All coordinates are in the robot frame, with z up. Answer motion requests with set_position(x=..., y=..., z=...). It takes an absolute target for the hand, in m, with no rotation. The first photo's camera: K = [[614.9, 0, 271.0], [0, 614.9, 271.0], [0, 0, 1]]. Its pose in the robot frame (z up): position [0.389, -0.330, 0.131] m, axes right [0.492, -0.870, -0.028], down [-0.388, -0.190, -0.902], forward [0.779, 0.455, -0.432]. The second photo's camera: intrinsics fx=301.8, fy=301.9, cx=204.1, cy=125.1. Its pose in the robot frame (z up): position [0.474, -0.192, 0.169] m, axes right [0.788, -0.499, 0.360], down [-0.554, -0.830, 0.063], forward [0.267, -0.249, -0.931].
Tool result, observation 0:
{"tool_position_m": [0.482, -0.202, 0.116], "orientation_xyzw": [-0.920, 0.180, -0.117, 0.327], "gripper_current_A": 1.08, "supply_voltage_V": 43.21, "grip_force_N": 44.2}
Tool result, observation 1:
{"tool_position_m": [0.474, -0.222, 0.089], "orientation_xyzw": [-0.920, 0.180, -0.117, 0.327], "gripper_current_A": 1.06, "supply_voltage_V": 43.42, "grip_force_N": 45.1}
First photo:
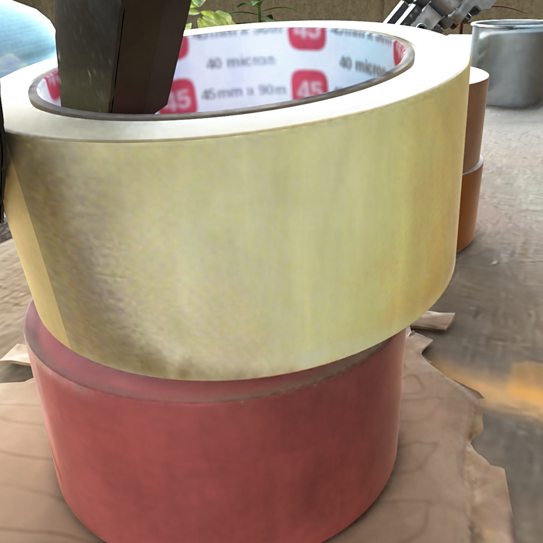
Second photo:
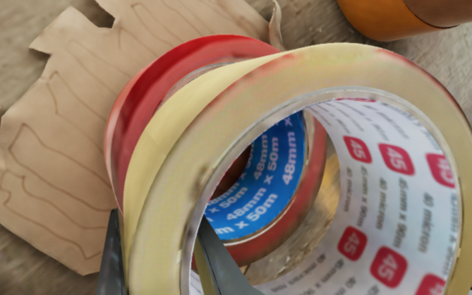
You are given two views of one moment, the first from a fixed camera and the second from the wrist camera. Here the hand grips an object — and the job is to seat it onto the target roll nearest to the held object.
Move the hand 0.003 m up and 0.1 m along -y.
set_position(x=0.474, y=-0.322, z=0.092)
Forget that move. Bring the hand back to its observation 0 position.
set_position(x=0.482, y=-0.202, z=0.116)
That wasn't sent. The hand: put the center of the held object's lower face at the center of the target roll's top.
set_position(x=0.479, y=-0.210, z=0.074)
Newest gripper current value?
1.06 A
